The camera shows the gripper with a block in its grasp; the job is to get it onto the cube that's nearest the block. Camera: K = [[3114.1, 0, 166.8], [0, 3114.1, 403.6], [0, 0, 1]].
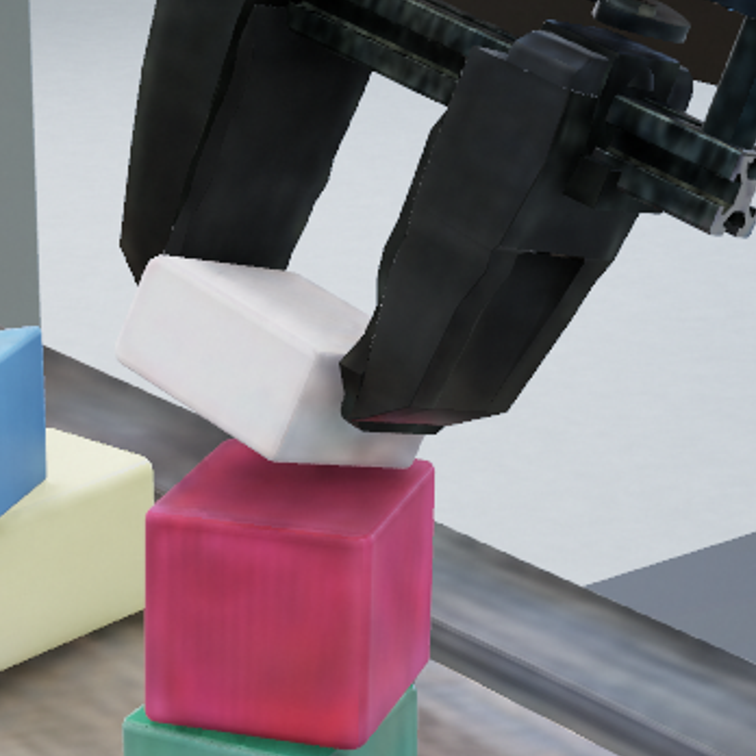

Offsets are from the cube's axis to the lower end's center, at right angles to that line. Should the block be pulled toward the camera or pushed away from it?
pulled
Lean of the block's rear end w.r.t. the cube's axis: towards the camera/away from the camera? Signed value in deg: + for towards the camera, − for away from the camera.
-4.4
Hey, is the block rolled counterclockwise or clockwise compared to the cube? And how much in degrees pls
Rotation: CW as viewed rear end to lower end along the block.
clockwise, 22.8 degrees
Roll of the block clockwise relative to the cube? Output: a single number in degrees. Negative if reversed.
22.8
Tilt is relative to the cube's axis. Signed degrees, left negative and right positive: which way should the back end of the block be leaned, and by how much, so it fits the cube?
-22.3°
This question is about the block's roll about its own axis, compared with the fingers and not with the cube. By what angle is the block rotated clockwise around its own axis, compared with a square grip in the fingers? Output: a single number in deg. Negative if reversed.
1.5
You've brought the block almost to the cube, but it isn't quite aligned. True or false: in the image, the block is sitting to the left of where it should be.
True
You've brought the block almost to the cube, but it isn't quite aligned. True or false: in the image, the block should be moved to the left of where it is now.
False
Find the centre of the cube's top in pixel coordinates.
(291, 483)
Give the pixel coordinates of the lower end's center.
(260, 415)
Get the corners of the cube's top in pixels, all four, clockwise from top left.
(139, 510), (224, 432), (437, 456), (365, 538)
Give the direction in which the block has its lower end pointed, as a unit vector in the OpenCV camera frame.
[-0.36, 0.90, 0.25]
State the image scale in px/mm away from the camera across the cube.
2.8
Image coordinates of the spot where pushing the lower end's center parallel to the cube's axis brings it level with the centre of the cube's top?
(261, 475)
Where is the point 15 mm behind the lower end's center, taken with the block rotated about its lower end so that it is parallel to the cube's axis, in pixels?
(259, 303)
